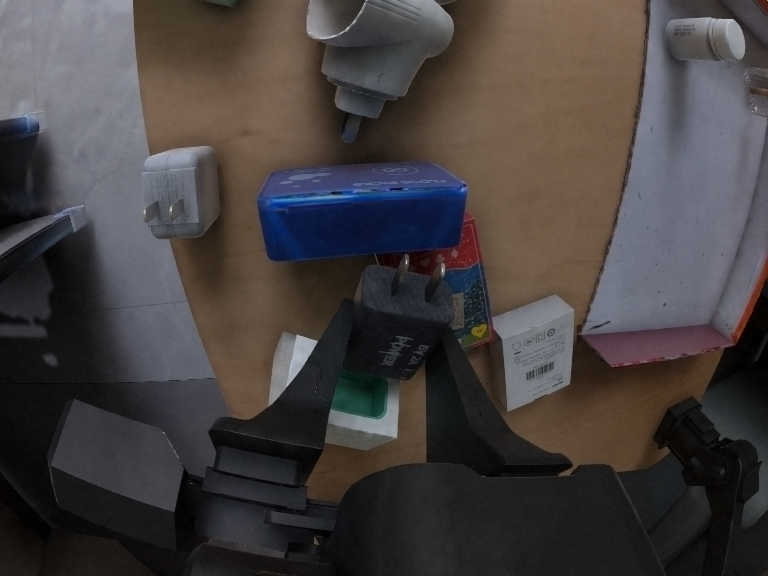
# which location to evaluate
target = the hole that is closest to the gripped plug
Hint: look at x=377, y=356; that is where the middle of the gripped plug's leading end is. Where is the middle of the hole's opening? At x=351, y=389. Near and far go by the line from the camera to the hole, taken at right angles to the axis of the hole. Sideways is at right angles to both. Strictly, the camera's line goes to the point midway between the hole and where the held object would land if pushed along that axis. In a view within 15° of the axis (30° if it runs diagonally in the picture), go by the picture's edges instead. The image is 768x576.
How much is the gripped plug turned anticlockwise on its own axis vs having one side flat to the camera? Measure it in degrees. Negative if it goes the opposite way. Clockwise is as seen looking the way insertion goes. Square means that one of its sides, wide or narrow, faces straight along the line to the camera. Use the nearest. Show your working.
Across its leading end, its midline runs from x=339, y=349 to x=413, y=362
Square to the camera, that would run from x=342, y=338 to x=411, y=373
So it's rolled about 21° anticlockwise
So: 21
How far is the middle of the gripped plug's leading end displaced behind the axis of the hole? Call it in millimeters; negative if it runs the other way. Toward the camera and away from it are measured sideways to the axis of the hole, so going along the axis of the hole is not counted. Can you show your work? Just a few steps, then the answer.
Leading end at x=377, y=356, hole at x=351, y=389
Gap along the axis ≈ 23.8 mm
Pushed straight in, it lands at x=356, y=374
Its miss has a component of 13.1 px away from the viewer
Scale that way ≈ 1.73 px/mm
Offset = 13.1 / 1.73 = 7.6 mm
So: 7.6
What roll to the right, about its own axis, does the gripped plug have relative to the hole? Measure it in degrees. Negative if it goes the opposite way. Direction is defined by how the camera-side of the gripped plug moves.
1
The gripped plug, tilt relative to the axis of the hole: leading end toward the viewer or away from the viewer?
away
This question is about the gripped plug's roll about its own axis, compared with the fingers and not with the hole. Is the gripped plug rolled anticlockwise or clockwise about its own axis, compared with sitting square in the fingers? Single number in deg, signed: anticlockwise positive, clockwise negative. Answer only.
1
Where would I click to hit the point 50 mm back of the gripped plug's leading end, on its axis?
x=414, y=284
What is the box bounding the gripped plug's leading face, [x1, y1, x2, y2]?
[337, 332, 414, 381]
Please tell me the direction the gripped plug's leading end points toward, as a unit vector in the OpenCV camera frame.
[-0.27, 0.65, 0.71]
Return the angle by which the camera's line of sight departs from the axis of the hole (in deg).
29 deg
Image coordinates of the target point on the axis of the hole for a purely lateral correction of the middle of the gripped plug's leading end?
x=372, y=372
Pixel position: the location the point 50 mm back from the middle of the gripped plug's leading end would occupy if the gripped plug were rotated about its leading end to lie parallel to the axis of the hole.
x=439, y=302
